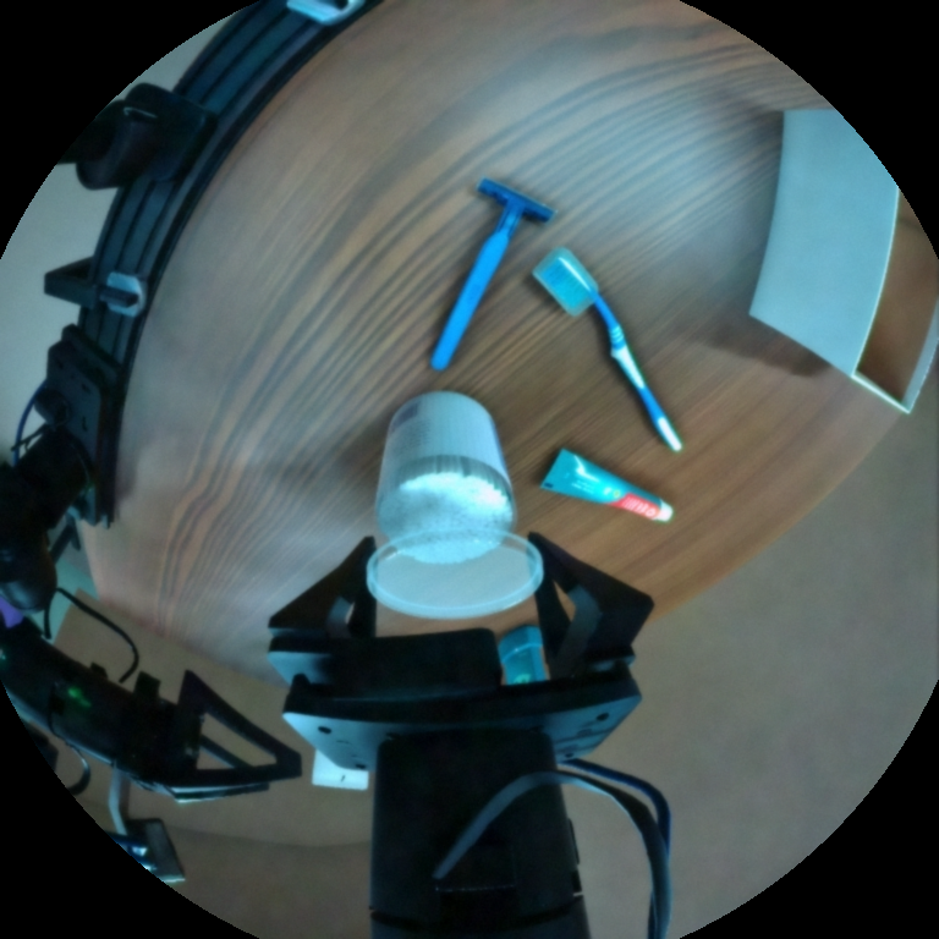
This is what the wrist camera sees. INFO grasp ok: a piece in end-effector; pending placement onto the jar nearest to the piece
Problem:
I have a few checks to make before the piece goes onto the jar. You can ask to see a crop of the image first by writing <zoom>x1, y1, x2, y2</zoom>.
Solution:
<zoom>400, 400, 650, 650</zoom>
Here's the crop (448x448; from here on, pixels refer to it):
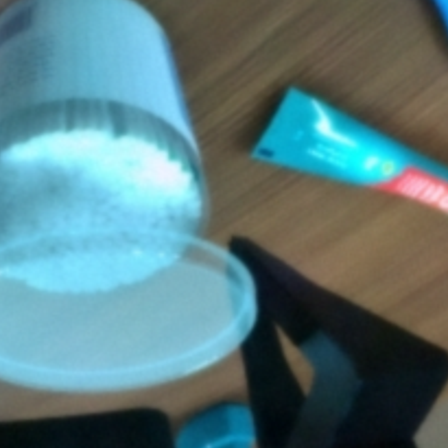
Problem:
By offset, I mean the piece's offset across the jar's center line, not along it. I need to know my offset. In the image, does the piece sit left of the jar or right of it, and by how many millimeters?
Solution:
Right of it, 2.9 mm
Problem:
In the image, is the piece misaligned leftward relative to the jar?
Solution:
No
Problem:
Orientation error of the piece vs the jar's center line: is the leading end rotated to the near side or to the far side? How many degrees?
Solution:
near side, 6 degrees
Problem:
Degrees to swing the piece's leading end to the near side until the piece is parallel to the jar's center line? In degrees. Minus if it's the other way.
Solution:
-6
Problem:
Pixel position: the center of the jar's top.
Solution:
[82, 224]
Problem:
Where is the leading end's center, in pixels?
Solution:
[98, 315]
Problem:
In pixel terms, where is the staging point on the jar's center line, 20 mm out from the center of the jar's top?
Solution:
[85, 278]
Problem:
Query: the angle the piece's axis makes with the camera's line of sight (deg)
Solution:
62 degrees
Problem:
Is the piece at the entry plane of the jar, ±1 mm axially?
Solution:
no
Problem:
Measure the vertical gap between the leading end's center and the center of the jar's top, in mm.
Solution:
32.1 mm
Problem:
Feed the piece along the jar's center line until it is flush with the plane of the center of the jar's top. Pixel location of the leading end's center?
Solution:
[92, 224]
